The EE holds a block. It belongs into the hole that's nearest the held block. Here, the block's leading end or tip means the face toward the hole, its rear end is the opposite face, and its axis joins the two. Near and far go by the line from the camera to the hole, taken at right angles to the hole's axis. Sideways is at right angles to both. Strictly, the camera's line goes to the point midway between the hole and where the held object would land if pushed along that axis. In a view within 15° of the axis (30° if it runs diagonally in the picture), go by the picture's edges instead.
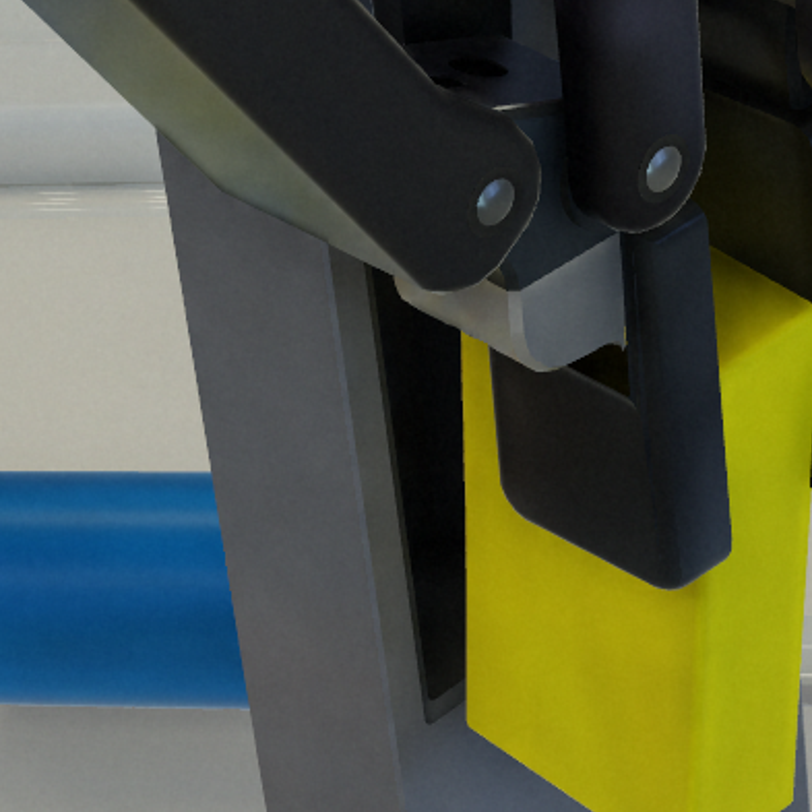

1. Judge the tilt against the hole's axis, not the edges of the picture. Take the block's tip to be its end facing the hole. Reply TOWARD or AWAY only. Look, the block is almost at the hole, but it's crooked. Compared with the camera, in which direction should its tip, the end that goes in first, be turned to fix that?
AWAY
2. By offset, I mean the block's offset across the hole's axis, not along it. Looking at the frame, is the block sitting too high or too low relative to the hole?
Too low
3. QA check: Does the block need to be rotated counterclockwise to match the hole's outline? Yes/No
Yes
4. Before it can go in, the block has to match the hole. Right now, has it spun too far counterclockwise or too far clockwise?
clockwise
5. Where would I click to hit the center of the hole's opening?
[467, 396]
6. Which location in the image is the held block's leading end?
[515, 455]
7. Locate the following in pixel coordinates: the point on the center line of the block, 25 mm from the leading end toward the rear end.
[719, 585]
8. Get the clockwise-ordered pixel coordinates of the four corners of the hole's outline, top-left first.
[357, 164], [509, 68], [566, 605], [429, 704]
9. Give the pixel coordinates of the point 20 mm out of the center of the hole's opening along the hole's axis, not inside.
[625, 481]
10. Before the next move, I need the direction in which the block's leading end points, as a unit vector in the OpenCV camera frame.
[-0.64, -0.41, 0.65]
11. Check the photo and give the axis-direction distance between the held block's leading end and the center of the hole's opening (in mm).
8.1 mm
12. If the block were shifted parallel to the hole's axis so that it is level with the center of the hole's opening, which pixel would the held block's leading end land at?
[453, 421]
